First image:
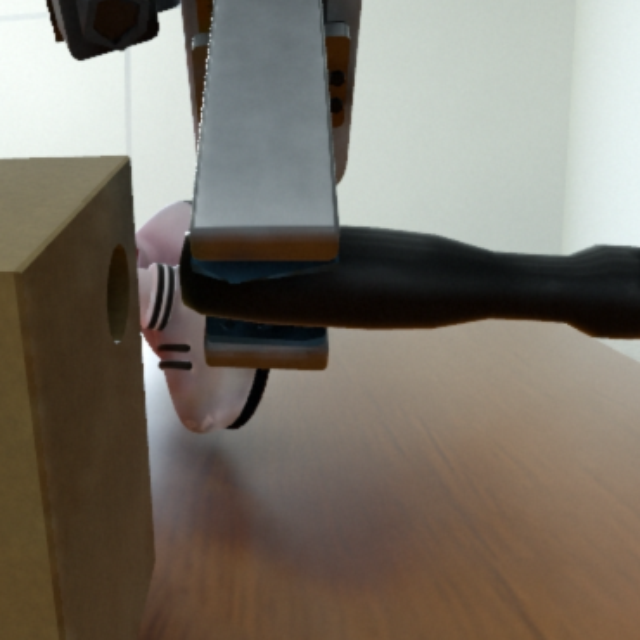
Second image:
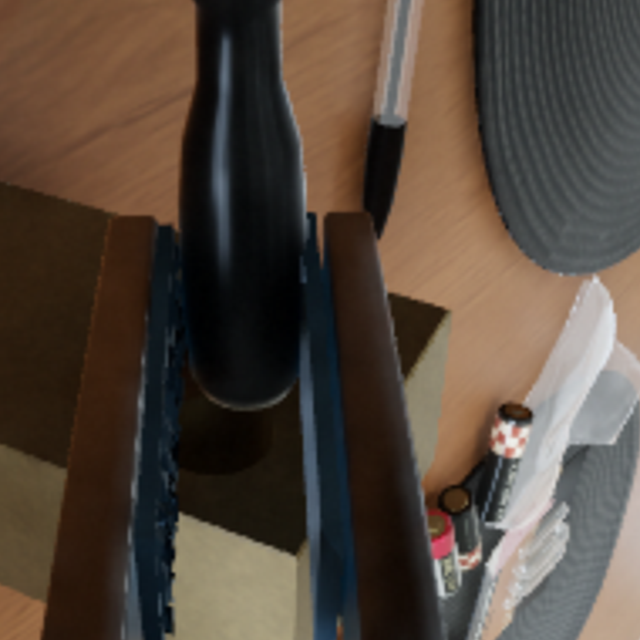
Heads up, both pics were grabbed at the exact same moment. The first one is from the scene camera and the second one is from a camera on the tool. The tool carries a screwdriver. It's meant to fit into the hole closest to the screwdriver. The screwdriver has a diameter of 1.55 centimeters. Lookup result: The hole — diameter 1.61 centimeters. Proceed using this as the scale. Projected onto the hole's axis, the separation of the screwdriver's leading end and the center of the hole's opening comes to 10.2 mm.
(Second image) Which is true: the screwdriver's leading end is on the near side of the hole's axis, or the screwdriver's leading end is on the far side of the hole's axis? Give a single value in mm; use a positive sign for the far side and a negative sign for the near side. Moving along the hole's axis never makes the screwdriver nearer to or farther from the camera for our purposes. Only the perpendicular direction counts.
-2

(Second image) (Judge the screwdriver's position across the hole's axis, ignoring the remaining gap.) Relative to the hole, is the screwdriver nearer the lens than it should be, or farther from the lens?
Nearer

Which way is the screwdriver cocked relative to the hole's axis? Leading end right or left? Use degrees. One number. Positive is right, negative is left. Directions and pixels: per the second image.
0

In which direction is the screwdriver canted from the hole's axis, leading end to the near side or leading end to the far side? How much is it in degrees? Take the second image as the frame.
near side, 3 deg

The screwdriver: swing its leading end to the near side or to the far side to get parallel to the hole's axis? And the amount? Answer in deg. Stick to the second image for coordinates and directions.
far side, 3 deg
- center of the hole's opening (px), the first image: (118, 293)
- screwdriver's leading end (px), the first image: (179, 267)
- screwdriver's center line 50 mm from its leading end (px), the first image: (535, 287)
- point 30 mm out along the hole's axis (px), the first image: (309, 298)
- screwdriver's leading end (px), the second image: (246, 388)
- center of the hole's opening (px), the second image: (216, 433)
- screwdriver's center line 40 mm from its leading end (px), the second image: (240, 112)
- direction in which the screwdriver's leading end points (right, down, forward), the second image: [0.03, 0.81, 0.59]
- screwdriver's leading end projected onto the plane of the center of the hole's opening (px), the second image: (247, 444)
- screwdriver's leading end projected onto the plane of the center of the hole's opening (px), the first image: (117, 266)

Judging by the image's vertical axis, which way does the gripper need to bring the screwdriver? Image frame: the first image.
Down
